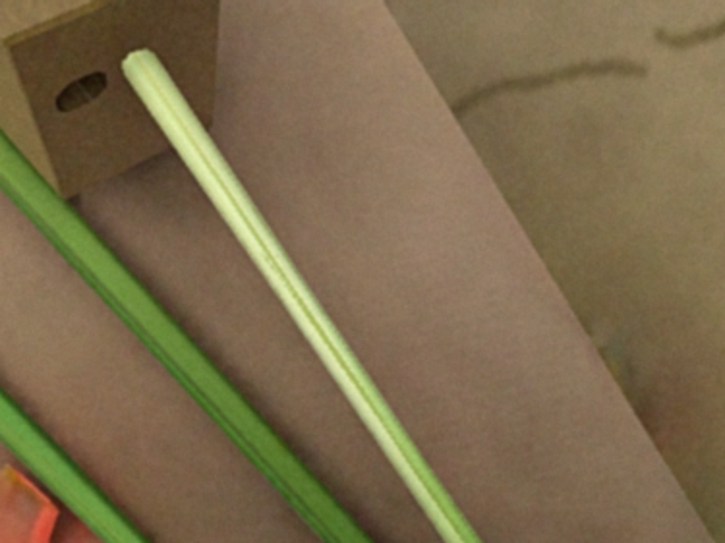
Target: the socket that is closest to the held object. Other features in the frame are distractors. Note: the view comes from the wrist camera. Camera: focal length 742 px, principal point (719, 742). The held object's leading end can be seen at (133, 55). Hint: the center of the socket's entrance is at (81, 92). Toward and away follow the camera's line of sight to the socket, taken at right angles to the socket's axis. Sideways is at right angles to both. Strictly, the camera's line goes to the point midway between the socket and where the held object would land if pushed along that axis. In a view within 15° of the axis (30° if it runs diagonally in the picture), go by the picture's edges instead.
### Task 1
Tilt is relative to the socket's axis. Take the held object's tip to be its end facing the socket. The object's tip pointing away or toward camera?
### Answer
away
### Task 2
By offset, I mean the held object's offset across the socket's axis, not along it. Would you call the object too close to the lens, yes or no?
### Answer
Yes
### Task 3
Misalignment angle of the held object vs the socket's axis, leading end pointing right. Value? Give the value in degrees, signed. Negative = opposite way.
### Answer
4
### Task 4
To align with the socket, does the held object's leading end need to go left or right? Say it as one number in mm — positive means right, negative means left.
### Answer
-8.5
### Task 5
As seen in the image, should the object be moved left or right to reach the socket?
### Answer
Left
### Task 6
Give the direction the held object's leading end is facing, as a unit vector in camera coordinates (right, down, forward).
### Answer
[-0.50, -0.81, -0.31]
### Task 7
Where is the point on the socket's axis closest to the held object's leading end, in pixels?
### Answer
(100, 115)
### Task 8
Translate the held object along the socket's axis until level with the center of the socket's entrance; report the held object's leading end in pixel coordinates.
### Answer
(114, 29)
